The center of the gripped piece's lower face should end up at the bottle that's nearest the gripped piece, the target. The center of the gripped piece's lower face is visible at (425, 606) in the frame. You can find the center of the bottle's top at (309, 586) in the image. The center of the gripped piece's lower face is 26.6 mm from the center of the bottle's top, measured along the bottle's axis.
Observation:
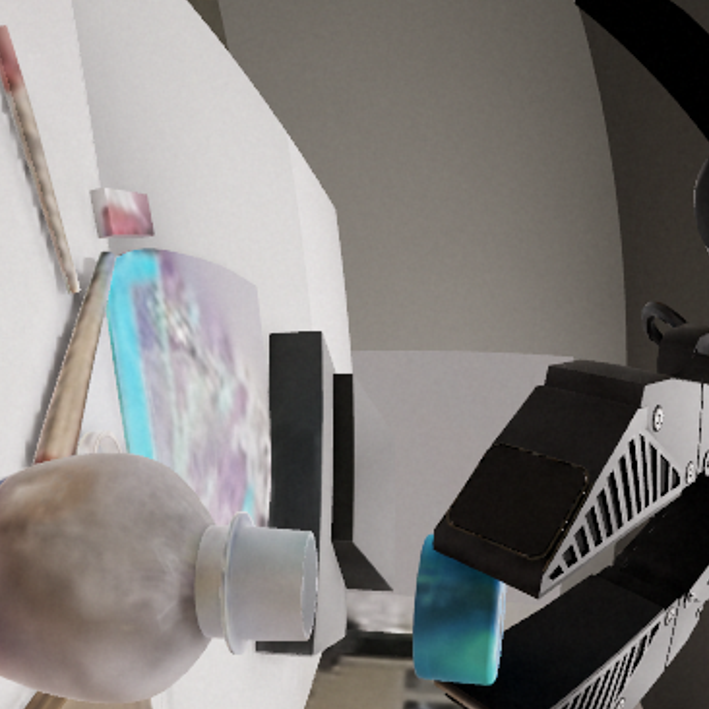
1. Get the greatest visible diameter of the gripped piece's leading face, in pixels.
144 px
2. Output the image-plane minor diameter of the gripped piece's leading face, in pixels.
22 px
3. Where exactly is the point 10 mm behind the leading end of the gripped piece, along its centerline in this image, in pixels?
(470, 610)
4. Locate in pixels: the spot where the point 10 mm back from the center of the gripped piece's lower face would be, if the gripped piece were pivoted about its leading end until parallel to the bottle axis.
(470, 609)
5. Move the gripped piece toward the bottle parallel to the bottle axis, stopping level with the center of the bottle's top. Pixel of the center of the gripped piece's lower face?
(306, 599)
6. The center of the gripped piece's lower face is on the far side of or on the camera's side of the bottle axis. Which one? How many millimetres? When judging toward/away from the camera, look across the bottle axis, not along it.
Unclear from this view: somewhere between 10.0 mm to the camera's side and 3.0 mm to the far side. A closer look or another angle would help.
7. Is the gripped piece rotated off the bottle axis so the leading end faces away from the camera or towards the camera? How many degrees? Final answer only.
away, 10.6°
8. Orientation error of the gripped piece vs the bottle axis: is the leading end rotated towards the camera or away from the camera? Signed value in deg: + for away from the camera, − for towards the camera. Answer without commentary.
10.6
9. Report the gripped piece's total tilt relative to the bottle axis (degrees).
10.7°
